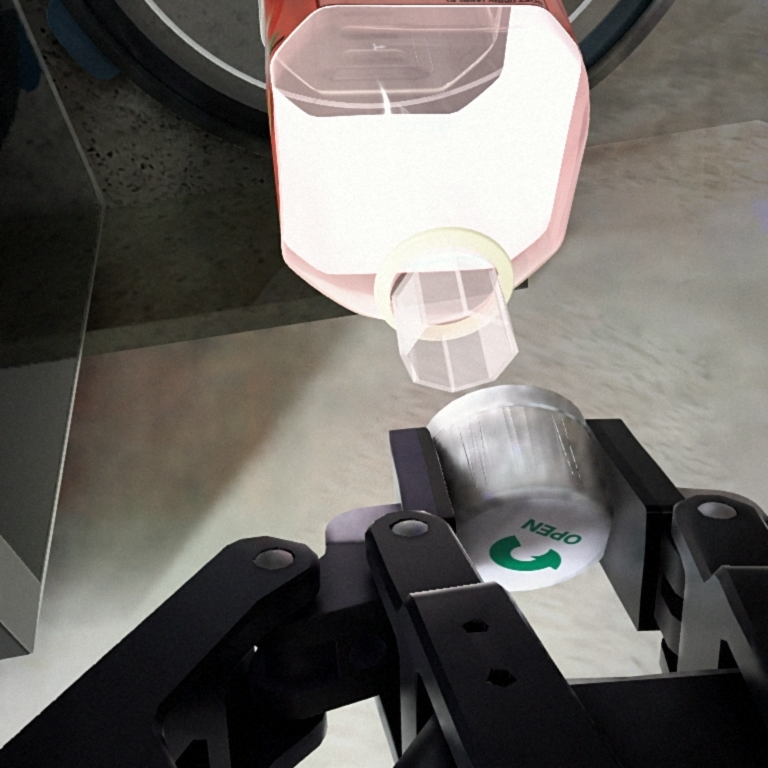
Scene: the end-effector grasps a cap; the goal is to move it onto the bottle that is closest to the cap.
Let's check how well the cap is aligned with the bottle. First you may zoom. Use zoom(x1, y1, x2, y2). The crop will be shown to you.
zoom(250, 160, 700, 610)
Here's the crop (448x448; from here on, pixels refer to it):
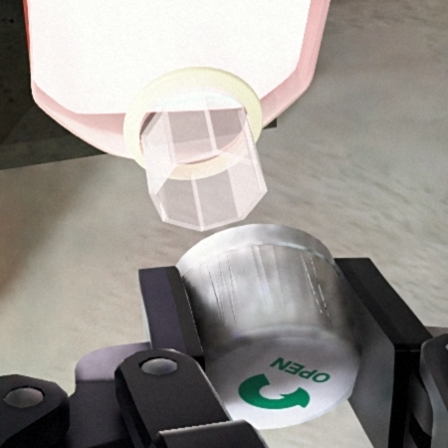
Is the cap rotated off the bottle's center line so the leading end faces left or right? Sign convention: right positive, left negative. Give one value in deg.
+0.7
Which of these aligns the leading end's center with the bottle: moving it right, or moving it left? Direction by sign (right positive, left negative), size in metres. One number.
-0.004
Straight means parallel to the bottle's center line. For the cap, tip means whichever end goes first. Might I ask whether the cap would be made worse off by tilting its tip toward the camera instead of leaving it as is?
No
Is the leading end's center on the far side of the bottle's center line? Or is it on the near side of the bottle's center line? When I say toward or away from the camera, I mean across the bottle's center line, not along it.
Near side
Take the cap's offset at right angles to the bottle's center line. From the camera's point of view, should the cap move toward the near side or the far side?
Toward the far side.
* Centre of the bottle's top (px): (209, 192)
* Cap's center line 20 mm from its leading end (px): (268, 369)
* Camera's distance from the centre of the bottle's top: 19.6 cm
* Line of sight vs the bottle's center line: 47.8°
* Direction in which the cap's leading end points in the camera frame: [-0.07, -0.71, 0.70]
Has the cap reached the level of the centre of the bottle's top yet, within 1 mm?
No
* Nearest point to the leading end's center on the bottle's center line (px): (232, 305)
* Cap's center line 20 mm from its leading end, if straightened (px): (270, 372)
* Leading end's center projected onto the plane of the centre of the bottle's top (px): (224, 166)
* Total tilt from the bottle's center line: 3.5°
